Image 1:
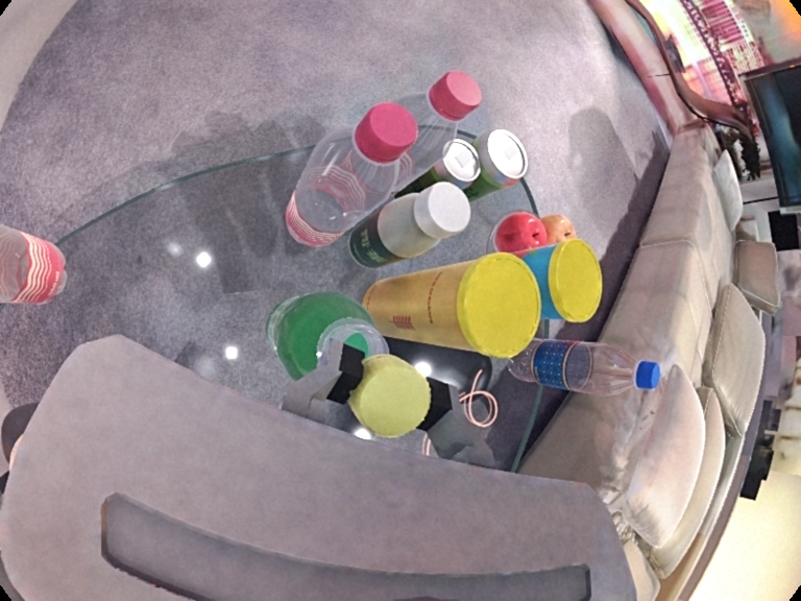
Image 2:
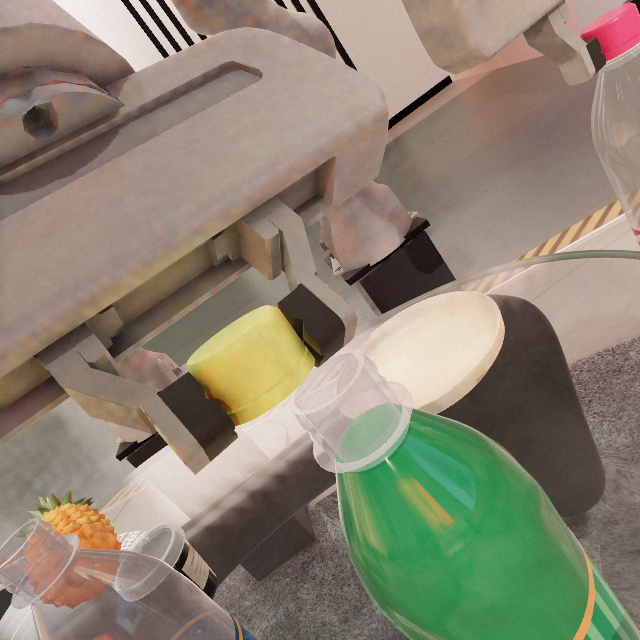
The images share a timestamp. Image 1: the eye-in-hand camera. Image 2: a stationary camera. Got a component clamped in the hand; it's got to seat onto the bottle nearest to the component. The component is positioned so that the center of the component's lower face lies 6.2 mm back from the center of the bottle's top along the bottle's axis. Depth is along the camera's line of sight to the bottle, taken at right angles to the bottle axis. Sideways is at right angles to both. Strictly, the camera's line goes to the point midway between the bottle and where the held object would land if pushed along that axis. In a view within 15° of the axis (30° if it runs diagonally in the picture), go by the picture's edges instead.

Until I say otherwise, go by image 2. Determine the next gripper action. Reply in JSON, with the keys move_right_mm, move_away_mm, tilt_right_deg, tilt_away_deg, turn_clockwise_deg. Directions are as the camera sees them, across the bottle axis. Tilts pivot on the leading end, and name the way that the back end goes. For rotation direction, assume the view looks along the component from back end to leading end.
{"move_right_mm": 13.6, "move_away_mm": -7.1, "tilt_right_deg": -5, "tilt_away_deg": -6, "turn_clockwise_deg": 0}

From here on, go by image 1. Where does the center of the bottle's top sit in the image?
[362, 356]

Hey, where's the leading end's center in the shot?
[382, 389]

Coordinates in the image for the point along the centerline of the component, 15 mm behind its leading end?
[392, 399]

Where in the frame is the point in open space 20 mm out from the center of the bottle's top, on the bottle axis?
[380, 363]

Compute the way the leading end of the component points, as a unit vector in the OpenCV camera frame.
[-0.31, 0.00, 0.95]

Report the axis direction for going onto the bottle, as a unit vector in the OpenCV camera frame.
[-0.43, 0.03, 0.90]

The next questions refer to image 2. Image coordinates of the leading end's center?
[268, 389]

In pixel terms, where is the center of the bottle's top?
[325, 380]

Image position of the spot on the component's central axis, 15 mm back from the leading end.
[237, 346]

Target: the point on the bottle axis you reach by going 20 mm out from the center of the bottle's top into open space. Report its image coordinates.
[282, 326]

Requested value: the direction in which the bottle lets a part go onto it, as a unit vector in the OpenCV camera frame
[0.58, 0.74, 0.34]

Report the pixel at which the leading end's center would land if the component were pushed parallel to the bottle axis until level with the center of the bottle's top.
[281, 404]

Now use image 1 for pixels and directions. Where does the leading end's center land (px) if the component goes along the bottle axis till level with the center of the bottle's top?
[376, 386]
